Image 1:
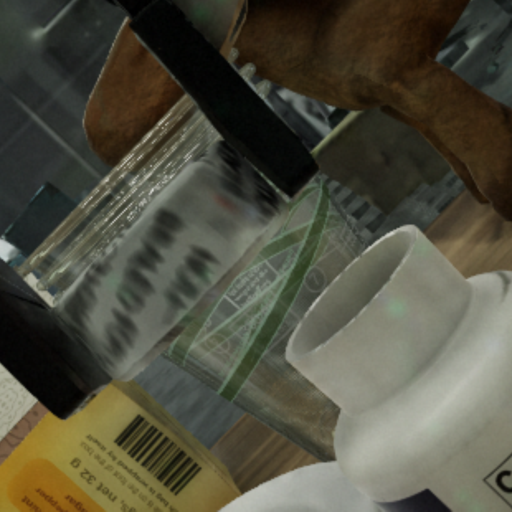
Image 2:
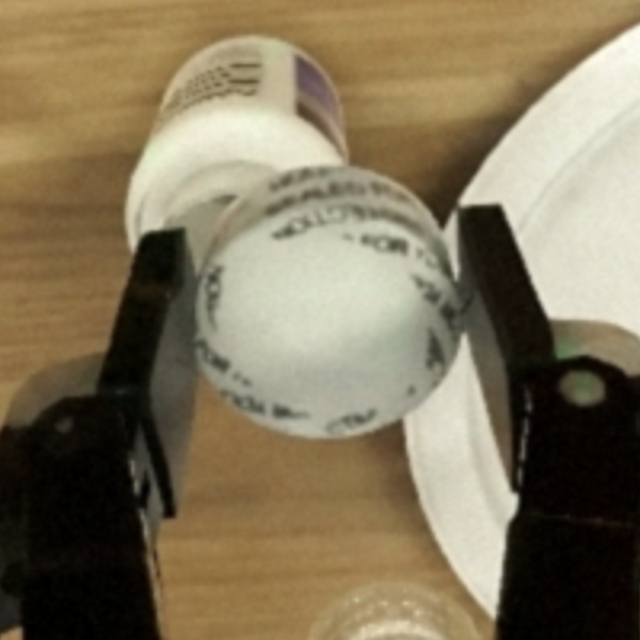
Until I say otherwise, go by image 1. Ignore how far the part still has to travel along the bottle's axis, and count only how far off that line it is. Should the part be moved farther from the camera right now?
Yes
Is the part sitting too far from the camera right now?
No
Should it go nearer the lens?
No
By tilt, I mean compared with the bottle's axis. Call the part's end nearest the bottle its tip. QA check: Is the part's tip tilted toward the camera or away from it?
The tip is tilted 5° toward the camera.
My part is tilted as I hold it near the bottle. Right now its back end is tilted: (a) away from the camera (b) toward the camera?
a
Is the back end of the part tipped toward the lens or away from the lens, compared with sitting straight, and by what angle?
Away from the lens, 5°
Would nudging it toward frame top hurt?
No
